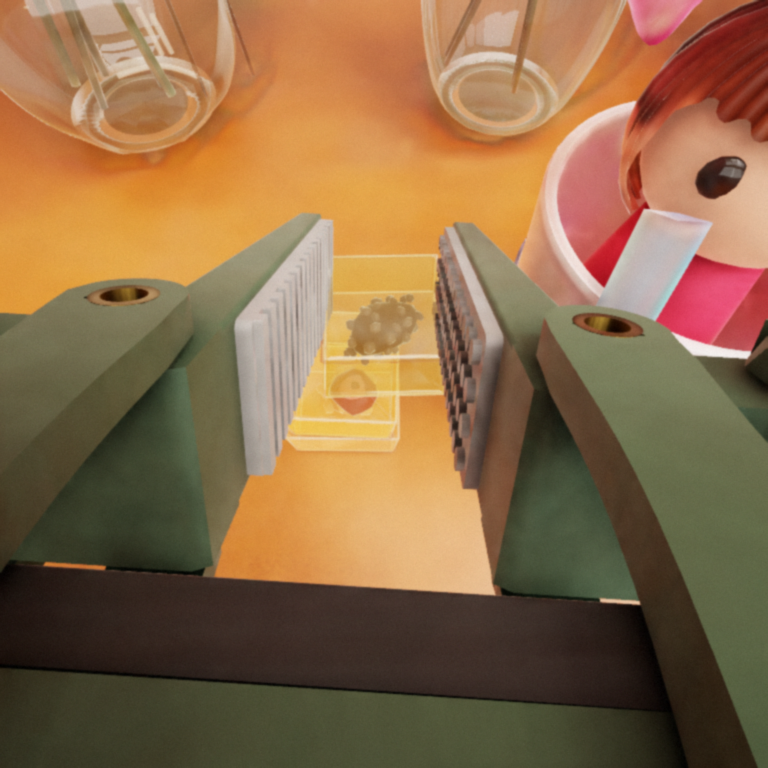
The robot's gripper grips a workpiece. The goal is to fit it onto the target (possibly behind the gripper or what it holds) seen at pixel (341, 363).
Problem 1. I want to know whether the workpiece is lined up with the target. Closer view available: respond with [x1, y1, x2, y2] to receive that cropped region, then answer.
[260, 230, 590, 560]
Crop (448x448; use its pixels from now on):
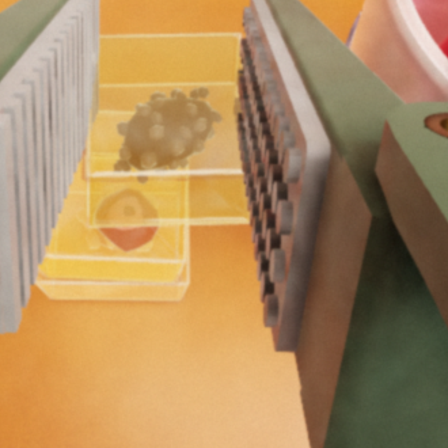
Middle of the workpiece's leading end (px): [166, 151]
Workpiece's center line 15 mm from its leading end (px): [168, 101]
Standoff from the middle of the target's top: 5 mm
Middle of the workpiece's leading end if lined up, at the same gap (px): [109, 169]
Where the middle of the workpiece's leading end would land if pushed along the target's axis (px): [166, 163]

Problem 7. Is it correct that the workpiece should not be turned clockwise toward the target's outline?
No

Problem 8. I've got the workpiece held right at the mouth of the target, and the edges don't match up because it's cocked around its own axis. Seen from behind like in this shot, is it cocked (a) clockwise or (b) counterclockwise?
b

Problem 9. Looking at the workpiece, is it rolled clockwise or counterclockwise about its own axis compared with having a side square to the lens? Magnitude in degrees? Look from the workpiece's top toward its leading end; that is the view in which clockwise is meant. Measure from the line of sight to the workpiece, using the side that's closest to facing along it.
Counterclockwise, 4°

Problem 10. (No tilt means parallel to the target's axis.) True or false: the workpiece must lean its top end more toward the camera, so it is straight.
True

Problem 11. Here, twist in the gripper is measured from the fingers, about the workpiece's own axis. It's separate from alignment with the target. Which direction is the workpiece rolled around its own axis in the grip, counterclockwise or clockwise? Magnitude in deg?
Counterclockwise, 6°

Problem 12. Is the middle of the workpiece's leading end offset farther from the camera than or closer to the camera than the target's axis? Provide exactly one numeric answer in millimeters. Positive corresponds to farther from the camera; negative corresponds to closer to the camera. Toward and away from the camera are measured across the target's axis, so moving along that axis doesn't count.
+3

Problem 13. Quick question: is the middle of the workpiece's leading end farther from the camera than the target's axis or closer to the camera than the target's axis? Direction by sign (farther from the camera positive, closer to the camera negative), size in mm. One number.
+3
